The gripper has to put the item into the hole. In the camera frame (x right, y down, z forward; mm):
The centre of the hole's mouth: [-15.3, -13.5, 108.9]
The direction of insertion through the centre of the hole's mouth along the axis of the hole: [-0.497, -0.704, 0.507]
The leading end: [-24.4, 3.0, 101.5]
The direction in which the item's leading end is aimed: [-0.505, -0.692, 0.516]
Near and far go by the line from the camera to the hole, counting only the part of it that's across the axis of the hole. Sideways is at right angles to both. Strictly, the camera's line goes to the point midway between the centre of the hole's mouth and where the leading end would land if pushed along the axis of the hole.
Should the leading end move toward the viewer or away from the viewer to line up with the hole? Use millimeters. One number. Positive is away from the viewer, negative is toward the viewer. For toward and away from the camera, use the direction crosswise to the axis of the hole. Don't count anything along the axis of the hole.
-0.5
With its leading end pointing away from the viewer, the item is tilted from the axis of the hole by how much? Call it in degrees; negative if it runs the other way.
1
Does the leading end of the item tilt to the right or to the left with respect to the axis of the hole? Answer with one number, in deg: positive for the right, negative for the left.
-1
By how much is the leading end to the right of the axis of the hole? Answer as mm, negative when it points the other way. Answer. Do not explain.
-17.1
